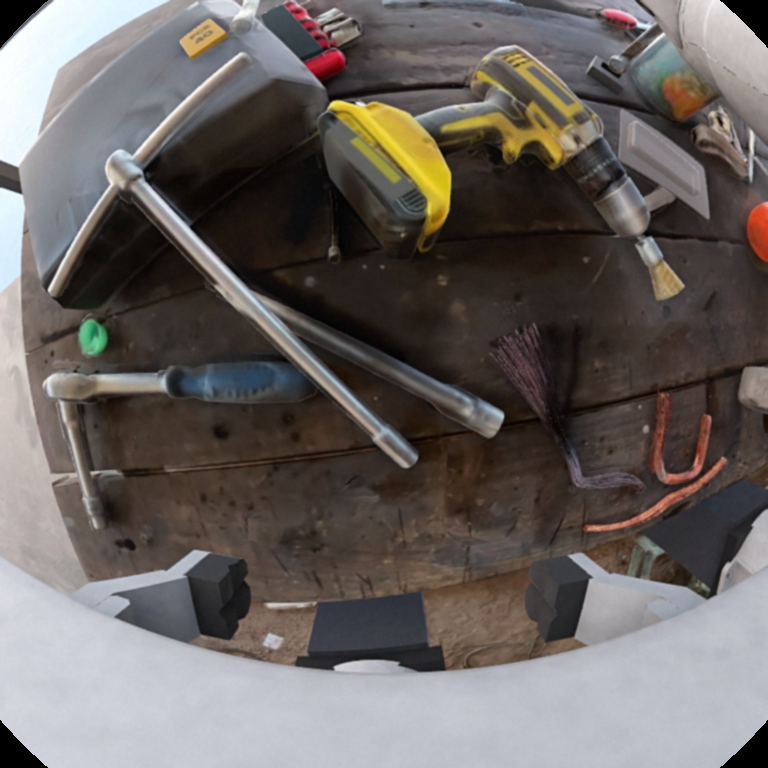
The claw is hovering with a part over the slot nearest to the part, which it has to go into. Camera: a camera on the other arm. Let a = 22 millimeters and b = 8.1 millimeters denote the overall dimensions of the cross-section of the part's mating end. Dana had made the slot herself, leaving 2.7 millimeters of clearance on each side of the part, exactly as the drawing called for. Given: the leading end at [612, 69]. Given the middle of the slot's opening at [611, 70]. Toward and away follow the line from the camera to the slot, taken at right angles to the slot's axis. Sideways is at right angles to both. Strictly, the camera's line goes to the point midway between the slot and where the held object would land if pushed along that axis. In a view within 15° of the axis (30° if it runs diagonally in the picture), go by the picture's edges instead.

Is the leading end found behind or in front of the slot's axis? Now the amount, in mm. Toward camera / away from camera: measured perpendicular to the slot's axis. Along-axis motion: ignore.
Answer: Unclear from this view: somewhere between 7 mm in front and 4 mm behind. I'd look again from closer, or from another side.
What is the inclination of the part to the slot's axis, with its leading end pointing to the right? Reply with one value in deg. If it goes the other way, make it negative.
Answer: -5.0
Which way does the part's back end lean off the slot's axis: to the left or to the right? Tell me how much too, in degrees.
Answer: right, 5.0°
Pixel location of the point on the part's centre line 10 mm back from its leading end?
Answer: [617, 65]
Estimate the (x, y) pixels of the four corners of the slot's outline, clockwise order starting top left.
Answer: [602, 61], [622, 75], [620, 80], [600, 66]
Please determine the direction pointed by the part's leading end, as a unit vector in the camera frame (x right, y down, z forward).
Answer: [-0.07, -0.16, 0.98]
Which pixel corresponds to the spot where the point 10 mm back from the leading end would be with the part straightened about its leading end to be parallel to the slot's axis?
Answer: [616, 64]
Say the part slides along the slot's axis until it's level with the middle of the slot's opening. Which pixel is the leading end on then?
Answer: [611, 70]
